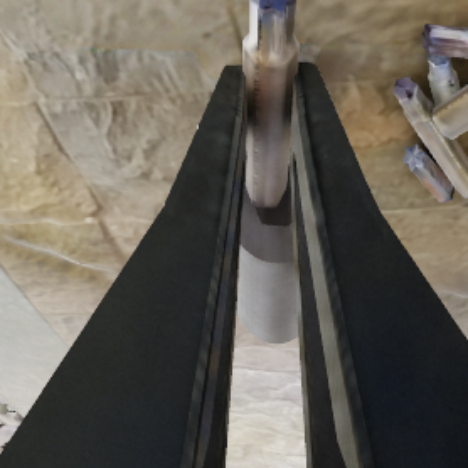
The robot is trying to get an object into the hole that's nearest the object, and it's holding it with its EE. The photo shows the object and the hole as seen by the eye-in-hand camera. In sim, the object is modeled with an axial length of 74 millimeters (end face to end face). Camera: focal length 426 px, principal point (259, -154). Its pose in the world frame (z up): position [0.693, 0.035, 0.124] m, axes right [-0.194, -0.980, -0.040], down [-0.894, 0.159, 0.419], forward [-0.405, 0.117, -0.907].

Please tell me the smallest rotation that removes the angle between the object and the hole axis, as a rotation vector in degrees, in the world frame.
[1, 6, 1]
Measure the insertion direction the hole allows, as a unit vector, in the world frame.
[-0.98, 0.19, 0.00]
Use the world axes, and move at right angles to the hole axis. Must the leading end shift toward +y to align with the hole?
No
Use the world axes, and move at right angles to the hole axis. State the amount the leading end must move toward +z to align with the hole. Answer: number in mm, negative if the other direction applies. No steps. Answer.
1.8
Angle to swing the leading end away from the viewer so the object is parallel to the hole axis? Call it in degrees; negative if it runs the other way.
-6
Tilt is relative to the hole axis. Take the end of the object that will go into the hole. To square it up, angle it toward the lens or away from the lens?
Toward the lens
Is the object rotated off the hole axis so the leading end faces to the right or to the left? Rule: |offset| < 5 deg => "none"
none
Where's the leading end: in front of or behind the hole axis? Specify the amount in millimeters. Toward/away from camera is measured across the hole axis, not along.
Behind, 1.9 mm
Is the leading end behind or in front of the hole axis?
Behind
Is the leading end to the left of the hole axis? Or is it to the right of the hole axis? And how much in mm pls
Left, 2.9 mm
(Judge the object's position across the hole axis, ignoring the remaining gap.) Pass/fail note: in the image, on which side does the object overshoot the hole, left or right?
Left
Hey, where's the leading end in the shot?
(265, 186)
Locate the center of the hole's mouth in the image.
(276, 196)
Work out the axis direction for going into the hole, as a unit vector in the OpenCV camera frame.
[0.01, 0.91, 0.42]
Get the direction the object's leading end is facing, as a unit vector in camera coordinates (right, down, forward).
[-0.01, 0.86, 0.51]
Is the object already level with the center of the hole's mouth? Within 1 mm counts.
Yes
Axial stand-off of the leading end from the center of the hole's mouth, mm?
0.8 mm
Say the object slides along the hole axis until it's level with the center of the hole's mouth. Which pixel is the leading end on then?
(265, 188)
